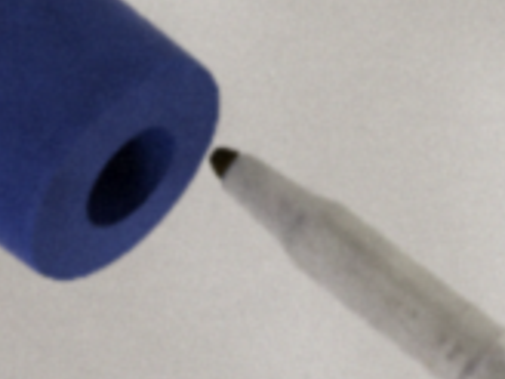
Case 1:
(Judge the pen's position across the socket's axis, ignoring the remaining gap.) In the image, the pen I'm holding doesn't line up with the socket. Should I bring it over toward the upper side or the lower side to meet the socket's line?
lower
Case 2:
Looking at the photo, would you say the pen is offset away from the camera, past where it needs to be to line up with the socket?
Yes
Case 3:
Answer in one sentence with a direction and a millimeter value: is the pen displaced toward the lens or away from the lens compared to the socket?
It is displaced 4.6 mm away from the lens.
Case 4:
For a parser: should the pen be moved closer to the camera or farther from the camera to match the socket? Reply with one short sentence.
It should be moved closer to the camera.
